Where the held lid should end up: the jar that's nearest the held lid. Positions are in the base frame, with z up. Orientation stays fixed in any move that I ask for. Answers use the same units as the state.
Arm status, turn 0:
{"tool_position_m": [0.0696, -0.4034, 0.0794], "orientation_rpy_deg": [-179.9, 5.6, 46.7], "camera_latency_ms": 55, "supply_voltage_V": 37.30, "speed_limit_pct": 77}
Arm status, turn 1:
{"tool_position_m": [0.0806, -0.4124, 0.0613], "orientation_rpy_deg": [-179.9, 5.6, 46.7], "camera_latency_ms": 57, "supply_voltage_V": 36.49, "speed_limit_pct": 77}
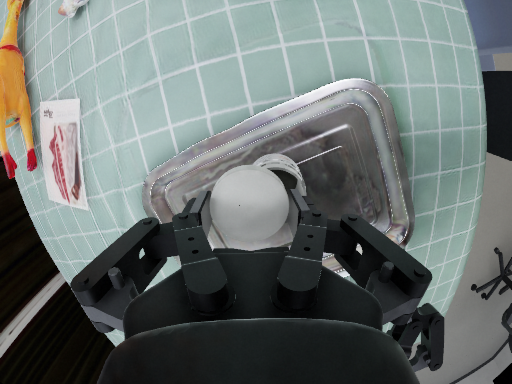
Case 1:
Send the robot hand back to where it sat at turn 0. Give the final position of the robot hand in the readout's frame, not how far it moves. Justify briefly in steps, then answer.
Now at [0.0806, -0.4124, 0.0613]
Move by [-0.0110, 0.0090, 0.0181]
x: 0.0806 - 0.0110 = 0.0696
y: -0.4124 + 0.0090 = -0.4034
z: 0.0613 + 0.0181 = 0.0794
Answer: [0.0696, -0.4034, 0.0794]
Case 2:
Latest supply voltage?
36.49 V
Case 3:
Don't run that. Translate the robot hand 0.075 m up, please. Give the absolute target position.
[0.0806, -0.4124, 0.1363]
